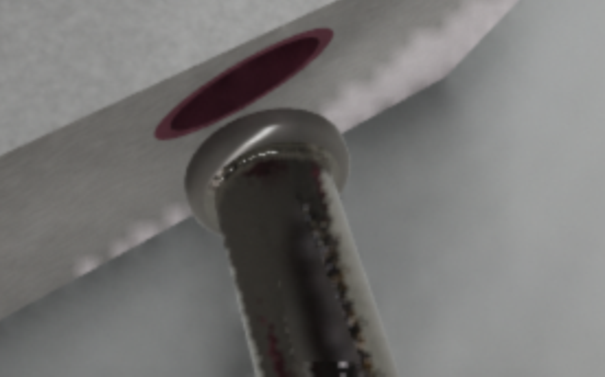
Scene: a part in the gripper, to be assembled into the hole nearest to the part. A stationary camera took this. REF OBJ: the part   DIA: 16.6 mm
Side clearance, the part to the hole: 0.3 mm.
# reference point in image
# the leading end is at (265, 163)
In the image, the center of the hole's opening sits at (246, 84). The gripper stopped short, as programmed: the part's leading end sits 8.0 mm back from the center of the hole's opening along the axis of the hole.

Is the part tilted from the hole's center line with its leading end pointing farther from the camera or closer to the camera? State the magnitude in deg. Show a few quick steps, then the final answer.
If it were straight, the part would be seen about 81° from end-on
It's seen about 47° from end-on
Its back end leans 81 - 47 = 34° closer to the camera, so its leading end points farther from the camera
So: 34 deg farther
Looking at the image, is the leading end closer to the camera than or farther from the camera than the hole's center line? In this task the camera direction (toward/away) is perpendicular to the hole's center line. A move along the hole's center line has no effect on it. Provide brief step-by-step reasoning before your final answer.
Leading end at (265, 163), hole at (246, 84)
Gap along the axis ≈ 8.0 mm
Pushed straight in, it lands at (226, 100)
Its miss has a component of 3.4 px farther from the camera
Scale that way ≈ 2.01 px/mm
Offset = 3.4 / 2.01 = 1.7 mm
So: farther
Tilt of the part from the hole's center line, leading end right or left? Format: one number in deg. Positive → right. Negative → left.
10
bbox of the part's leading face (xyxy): [183, 104, 344, 219]
